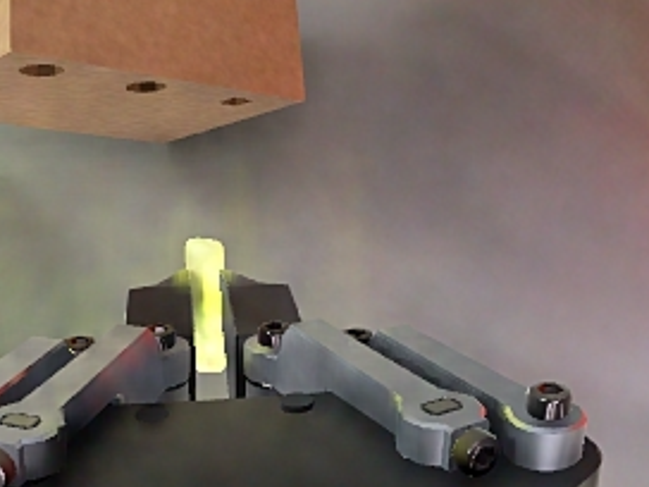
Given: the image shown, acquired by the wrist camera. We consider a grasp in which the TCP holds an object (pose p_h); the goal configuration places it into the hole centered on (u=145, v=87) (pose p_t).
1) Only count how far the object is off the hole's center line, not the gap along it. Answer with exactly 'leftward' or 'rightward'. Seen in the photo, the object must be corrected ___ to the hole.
leftward

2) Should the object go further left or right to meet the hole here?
left

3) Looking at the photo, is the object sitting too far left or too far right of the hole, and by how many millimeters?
Too far right, 11.1 mm

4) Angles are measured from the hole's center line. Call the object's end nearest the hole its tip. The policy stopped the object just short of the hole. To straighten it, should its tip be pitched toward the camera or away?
Its tip should be pitched away from the camera.

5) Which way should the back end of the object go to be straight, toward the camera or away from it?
Toward the camera, by 12°.

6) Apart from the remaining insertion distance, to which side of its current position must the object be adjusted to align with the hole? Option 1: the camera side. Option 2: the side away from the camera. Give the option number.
1
